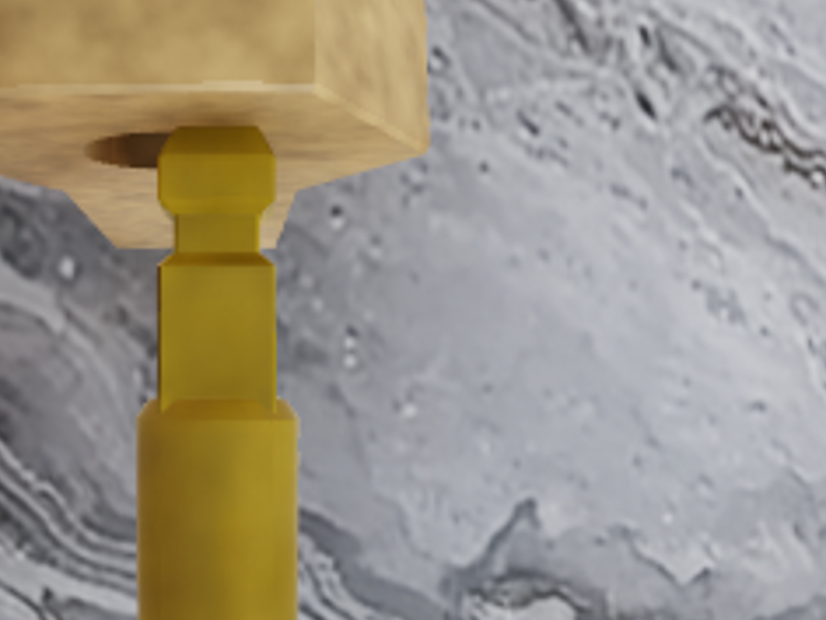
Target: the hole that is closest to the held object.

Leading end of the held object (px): [217, 133]
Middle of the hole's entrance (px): [169, 152]
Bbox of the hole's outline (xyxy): [81, 131, 258, 170]
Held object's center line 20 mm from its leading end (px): [217, 401]
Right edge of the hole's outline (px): [258, 152]
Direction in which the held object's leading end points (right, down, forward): [0.00, -1.00, 0.00]
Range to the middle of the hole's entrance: 9.5 cm
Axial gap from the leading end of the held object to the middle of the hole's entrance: 0.9 mm
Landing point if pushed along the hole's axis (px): [217, 122]

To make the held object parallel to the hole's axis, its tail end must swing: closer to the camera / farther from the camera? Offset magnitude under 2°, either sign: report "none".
none

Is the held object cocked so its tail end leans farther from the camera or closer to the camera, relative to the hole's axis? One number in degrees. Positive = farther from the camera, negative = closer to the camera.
+0.9

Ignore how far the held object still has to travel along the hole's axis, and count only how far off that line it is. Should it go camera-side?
No.
